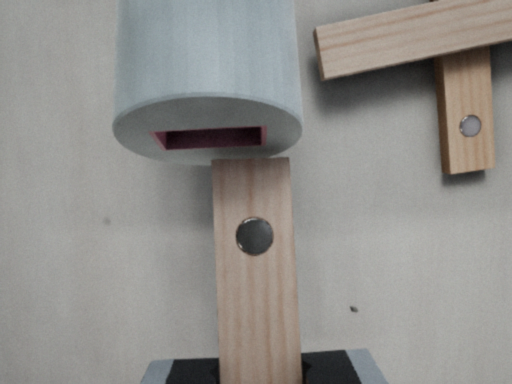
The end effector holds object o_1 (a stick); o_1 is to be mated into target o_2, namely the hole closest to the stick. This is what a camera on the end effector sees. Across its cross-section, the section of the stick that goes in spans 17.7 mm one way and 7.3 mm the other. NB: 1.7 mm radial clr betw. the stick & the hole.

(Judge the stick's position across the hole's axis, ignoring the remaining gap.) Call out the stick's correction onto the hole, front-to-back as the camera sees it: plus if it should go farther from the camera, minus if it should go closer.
-9.6 mm
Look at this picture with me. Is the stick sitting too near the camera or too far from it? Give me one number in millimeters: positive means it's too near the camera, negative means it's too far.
-9.6 mm
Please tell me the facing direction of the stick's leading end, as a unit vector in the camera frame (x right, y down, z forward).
[-0.05, -0.99, 0.10]
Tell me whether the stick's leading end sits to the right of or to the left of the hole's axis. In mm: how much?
right, 8.2 mm
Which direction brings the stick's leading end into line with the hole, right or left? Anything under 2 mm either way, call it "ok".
left
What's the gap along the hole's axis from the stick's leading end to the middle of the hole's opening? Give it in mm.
2.0 mm
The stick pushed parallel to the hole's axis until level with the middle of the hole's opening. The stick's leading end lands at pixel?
(249, 152)
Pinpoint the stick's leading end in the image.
(249, 160)
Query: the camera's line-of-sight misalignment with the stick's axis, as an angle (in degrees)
80°
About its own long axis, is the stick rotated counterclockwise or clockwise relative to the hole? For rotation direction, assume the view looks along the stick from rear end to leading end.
clockwise
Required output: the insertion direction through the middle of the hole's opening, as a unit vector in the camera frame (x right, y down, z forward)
[-0.05, -0.97, 0.22]
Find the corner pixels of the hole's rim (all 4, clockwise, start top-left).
(153, 131), (261, 126), (261, 145), (166, 149)
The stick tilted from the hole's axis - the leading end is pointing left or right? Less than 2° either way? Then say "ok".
ok
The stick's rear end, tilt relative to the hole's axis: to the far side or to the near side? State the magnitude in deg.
far side, 7°
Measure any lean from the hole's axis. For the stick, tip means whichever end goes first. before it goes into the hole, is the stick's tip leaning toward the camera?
yes
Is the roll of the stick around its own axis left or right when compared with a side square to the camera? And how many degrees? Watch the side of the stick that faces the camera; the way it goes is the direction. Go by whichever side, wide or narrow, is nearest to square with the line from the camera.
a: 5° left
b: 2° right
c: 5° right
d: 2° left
c
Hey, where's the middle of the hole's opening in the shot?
(210, 138)
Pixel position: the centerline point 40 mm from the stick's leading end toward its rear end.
(259, 338)
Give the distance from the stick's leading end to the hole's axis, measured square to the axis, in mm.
12.7 mm
